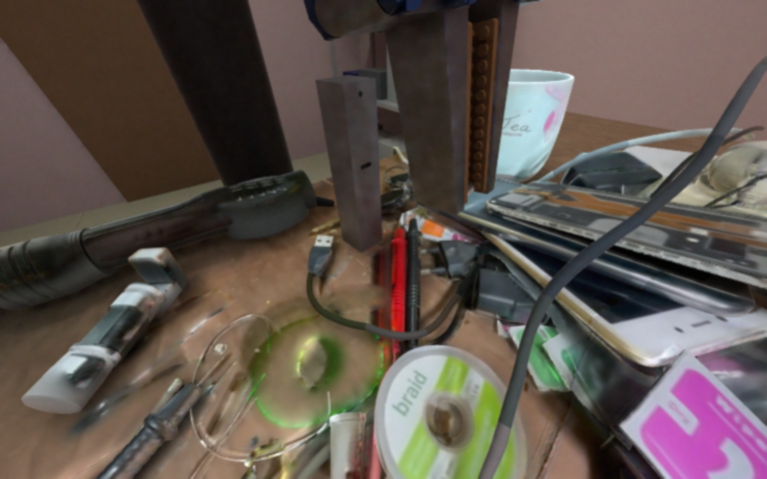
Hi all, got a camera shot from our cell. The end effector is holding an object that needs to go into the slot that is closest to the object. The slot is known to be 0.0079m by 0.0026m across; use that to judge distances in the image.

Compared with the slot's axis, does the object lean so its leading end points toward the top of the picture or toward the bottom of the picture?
down
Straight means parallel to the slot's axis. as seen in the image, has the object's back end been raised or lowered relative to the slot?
it's been raised.
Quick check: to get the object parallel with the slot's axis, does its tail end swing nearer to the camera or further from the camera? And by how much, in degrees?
further, 8°
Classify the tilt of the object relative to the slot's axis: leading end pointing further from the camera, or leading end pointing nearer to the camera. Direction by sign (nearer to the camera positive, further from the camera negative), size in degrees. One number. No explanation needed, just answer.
-8
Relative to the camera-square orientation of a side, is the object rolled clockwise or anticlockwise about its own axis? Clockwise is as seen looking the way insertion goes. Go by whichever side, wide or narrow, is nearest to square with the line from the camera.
anticlockwise
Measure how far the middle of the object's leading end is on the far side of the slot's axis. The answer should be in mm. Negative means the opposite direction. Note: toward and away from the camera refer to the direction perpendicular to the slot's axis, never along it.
-2.8
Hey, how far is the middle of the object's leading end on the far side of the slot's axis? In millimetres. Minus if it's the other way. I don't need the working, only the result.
-2.8
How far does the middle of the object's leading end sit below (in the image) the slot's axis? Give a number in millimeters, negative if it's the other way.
-0.7
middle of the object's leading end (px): x=409, y=181
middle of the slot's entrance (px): x=366, y=165
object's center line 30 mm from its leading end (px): x=466, y=188
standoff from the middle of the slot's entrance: 33.6 mm
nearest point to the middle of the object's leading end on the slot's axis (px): x=412, y=184
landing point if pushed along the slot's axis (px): x=363, y=163
